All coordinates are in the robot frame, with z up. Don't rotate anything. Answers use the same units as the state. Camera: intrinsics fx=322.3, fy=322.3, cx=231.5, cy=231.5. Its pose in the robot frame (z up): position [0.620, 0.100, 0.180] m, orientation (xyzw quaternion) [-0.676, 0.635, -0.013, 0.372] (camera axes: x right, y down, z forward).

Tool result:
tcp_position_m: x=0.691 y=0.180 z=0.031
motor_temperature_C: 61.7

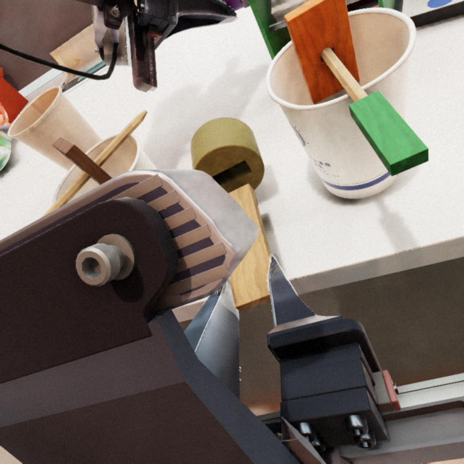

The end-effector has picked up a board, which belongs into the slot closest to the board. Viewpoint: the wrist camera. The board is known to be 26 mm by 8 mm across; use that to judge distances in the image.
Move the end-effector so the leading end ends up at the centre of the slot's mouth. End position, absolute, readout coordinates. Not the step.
x=0.703 y=0.183 z=0.037
